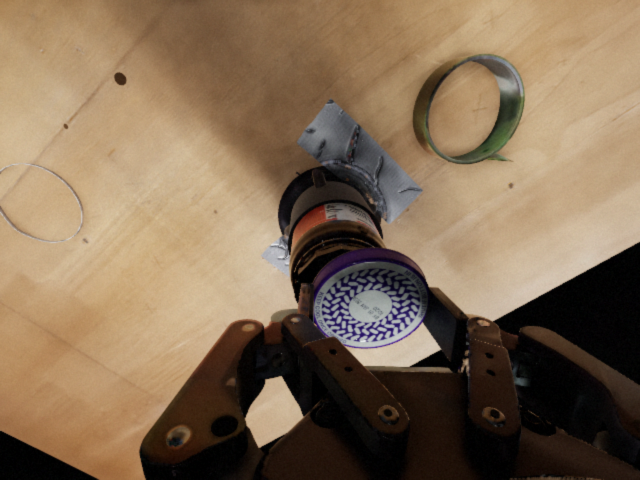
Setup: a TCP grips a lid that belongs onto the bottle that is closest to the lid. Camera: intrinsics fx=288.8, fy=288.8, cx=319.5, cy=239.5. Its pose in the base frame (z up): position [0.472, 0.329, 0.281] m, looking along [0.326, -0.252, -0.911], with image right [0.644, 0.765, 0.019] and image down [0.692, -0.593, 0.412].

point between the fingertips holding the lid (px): [366, 296]
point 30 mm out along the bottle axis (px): [349, 327]
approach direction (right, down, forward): [-0.02, -0.41, 0.91]

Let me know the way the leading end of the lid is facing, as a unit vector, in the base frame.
[-0.06, 0.06, -1.00]
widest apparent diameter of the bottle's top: 98 px
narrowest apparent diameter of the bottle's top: 81 px

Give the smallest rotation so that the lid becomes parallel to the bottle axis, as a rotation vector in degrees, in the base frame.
[-3, -4, 0]

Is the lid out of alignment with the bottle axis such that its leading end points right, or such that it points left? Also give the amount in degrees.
1° right

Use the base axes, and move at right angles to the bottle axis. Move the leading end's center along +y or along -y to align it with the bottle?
-y
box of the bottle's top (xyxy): [295, 249, 393, 331]

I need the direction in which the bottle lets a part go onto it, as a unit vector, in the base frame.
[0.00, 0.00, -1.00]
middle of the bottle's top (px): [343, 293]
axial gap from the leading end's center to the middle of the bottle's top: 9.2 mm
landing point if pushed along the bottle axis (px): [365, 287]
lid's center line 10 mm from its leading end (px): [370, 308]
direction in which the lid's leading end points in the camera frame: [-0.01, -0.49, 0.87]

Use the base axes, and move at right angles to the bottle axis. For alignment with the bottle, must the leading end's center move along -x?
yes
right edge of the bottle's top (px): [392, 283]

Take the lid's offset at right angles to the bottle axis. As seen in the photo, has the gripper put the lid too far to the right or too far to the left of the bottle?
It has put it too far to the right.

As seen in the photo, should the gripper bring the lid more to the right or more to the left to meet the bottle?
It should bring it more to the left.

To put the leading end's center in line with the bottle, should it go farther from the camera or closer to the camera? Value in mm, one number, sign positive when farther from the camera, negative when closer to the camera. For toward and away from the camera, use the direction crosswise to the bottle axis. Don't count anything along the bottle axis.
0.8

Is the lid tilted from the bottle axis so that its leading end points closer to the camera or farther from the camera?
closer

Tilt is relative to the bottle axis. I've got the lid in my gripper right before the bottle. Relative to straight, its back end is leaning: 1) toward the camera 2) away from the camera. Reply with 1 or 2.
2
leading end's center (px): [367, 296]
